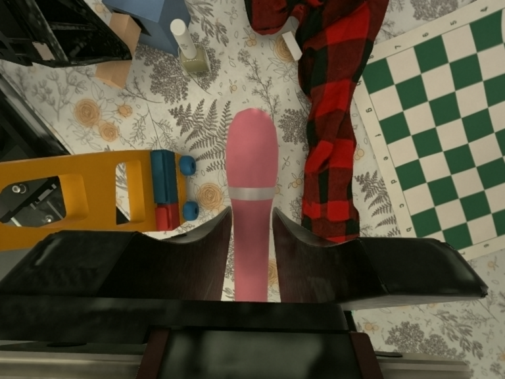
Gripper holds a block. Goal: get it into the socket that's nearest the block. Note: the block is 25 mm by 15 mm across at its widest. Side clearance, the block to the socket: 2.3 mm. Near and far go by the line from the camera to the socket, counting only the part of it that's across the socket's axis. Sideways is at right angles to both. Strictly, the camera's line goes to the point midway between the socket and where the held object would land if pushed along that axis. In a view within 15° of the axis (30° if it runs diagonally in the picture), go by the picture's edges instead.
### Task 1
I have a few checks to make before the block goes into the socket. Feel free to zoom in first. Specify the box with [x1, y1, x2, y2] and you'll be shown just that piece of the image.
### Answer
[60, 0, 190, 130]
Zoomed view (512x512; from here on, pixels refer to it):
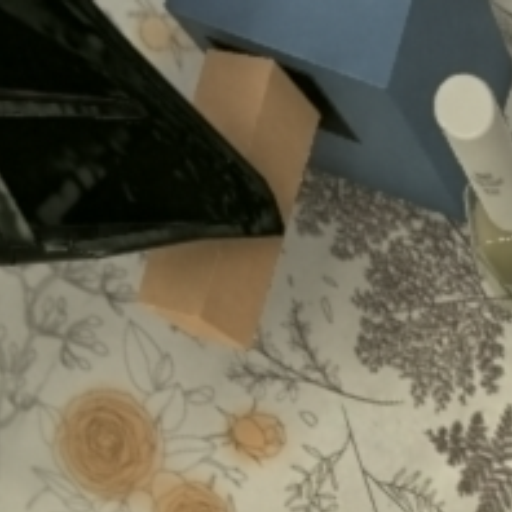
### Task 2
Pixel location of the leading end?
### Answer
(265, 82)
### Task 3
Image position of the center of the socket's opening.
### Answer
(287, 93)
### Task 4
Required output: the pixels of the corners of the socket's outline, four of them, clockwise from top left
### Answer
(211, 40), (309, 76), (355, 140), (268, 108)
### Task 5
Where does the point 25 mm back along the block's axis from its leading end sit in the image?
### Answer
(241, 165)
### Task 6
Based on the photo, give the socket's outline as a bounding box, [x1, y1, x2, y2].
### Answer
[211, 40, 355, 140]
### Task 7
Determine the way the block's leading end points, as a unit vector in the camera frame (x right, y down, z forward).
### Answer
[0.33, -0.94, -0.05]
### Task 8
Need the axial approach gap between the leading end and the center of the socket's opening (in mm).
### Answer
2.0
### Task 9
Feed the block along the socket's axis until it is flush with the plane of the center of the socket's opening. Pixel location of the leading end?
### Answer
(267, 75)
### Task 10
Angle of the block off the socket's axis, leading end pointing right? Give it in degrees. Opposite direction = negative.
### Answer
+1
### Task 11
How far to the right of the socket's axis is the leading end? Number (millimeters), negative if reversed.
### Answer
-5.0
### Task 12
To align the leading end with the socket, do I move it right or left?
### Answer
right
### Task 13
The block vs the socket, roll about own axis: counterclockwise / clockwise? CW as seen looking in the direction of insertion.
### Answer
counterclockwise
